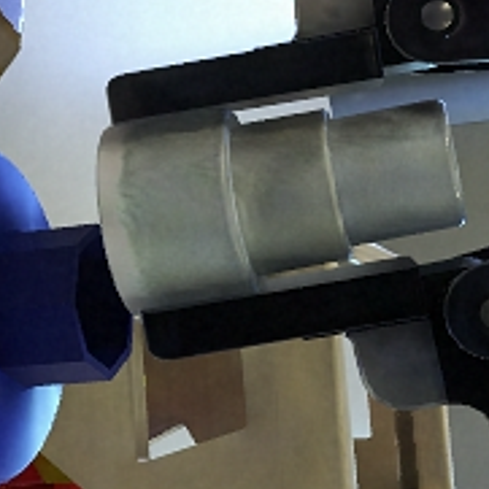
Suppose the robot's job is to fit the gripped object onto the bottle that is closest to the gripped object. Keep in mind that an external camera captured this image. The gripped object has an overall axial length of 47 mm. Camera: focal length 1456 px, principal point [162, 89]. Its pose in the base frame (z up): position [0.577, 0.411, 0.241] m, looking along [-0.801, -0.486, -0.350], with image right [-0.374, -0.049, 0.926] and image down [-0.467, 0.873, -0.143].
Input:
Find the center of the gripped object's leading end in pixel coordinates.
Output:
[124, 222]
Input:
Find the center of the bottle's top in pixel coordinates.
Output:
[104, 301]
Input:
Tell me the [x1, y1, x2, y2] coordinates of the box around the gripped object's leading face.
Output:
[94, 127, 150, 318]
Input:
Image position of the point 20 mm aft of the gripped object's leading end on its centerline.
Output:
[262, 198]
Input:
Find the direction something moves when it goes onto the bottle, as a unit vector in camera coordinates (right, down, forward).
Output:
[-0.93, 0.14, 0.35]
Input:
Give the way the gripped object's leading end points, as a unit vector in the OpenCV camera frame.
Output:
[-0.96, 0.18, 0.20]
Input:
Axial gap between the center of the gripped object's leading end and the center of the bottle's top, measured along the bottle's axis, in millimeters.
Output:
5.2 mm
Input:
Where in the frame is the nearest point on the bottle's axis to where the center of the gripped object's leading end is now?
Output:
[138, 298]
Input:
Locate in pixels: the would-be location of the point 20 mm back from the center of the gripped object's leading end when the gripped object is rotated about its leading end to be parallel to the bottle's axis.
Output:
[258, 205]
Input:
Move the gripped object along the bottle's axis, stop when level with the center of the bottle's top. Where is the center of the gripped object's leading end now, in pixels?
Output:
[90, 226]
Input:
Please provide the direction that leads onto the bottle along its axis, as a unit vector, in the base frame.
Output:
[0.00, 0.00, -1.00]
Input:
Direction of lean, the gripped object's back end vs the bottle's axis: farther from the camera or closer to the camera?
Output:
Farther
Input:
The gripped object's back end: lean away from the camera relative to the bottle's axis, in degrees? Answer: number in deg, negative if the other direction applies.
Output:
8.7
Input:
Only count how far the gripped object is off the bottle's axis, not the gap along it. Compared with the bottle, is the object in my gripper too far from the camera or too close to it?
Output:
It's too close to the camera.
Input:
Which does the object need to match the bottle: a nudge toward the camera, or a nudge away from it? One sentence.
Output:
It needs a nudge away from the camera.
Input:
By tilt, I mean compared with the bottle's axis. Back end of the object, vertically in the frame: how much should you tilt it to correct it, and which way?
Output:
2.9°, down
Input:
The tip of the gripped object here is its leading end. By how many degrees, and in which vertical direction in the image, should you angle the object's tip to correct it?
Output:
2.9° up
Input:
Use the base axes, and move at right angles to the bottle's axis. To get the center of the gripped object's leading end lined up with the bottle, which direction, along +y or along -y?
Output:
+y
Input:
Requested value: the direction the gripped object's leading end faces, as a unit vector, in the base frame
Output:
[0.12, 0.11, -0.99]
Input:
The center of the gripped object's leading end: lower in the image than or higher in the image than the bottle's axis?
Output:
Higher
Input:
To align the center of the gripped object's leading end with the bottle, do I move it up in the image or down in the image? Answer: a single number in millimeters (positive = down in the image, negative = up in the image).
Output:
10.9
